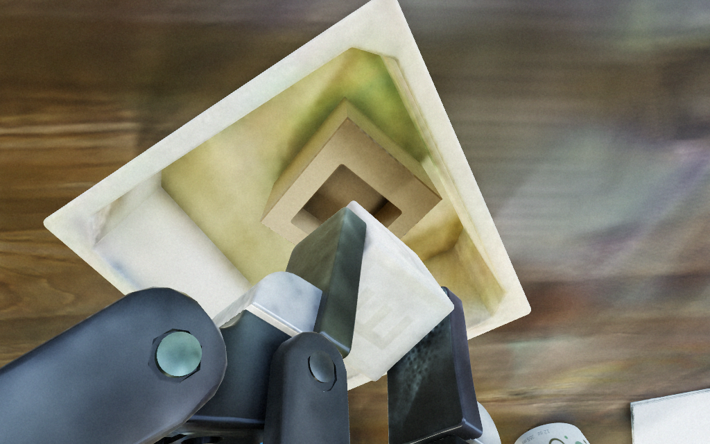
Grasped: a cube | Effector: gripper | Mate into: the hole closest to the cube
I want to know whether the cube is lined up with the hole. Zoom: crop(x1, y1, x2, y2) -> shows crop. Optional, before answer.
crop(200, 80, 480, 360)
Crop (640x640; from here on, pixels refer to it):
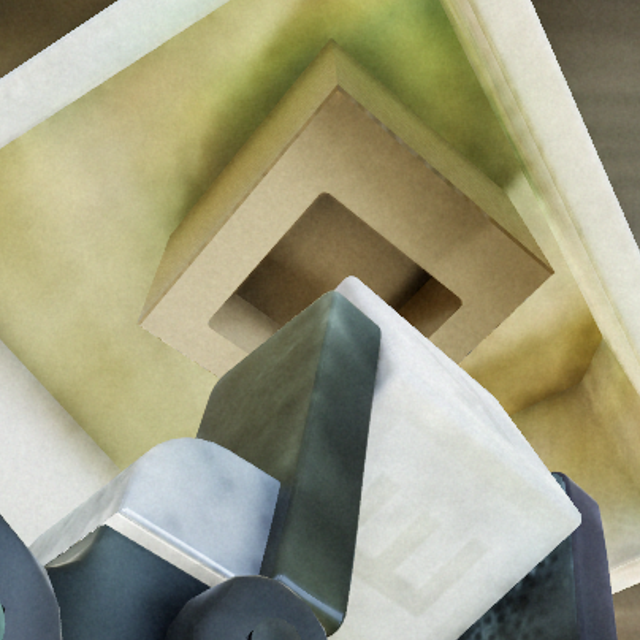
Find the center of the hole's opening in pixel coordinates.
x=335, y=313
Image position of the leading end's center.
x=352, y=414
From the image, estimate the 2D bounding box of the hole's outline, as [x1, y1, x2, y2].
[204, 189, 465, 419]
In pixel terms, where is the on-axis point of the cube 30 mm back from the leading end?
x=402, y=547
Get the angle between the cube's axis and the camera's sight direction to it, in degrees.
30°
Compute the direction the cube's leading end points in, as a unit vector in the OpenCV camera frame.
[-0.18, -0.37, 0.91]
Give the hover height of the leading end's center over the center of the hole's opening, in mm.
30.5 mm
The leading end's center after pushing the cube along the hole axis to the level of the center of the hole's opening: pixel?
x=344, y=311
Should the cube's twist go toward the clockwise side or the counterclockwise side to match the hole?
counterclockwise
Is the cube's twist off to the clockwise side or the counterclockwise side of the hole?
clockwise
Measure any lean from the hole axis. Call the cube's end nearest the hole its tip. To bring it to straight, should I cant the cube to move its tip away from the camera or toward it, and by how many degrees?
Tip toward the camera, 6°
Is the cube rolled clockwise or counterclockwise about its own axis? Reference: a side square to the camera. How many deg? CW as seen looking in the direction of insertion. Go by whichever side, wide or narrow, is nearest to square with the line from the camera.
counterclockwise, 28°
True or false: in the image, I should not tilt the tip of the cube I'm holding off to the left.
True
